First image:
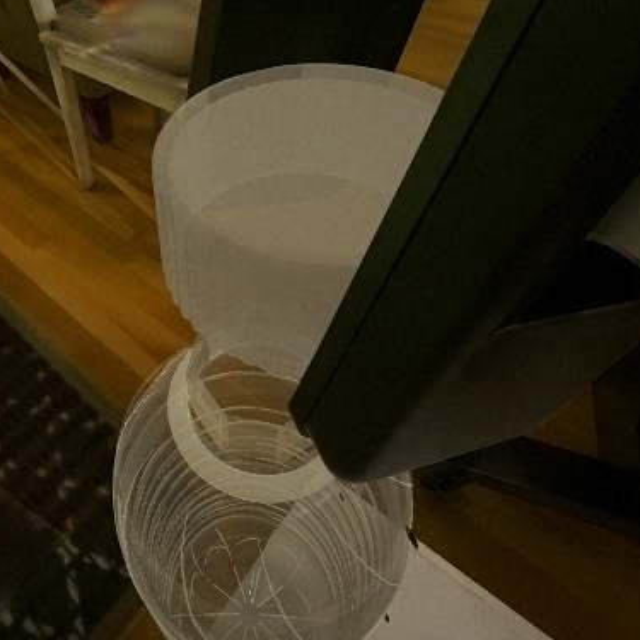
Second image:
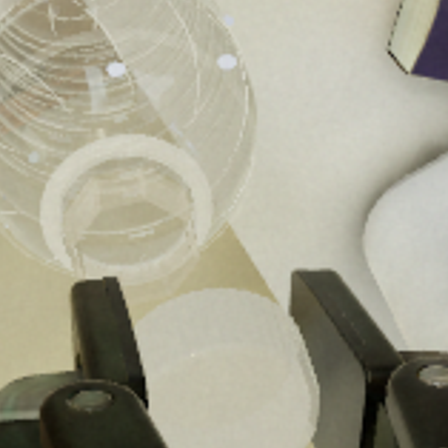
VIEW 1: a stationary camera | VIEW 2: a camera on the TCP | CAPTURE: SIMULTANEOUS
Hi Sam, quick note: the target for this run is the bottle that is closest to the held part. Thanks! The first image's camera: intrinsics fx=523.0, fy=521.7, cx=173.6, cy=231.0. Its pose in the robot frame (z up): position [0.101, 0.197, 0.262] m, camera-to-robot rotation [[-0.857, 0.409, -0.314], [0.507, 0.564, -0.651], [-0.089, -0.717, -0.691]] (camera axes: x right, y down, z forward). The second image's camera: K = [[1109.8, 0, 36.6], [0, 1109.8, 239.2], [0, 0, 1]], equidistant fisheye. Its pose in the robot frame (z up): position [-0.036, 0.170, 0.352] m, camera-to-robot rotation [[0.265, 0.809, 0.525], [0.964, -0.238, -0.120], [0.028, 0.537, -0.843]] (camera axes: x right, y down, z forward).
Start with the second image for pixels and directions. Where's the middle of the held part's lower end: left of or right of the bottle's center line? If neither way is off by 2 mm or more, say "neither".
Right
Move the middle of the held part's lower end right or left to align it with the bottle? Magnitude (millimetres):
Left, 8.2 mm
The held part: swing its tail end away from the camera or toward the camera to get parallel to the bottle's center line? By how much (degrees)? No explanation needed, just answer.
0°
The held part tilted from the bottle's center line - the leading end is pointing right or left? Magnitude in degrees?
0°
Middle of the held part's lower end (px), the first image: [307, 252]
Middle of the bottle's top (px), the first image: [262, 360]
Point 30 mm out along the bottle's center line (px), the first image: [269, 218]
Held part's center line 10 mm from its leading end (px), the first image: [318, 172]
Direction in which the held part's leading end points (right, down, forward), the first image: [0.08, 0.72, 0.69]
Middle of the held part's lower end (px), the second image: [210, 366]
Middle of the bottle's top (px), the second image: [134, 251]
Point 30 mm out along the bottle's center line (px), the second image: [153, 359]
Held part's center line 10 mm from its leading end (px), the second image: [220, 409]
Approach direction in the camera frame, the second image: [-0.03, -0.54, 0.84]
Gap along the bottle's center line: 32.5 mm
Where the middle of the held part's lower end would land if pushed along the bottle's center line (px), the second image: [181, 249]
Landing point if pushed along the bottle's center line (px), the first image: [287, 408]
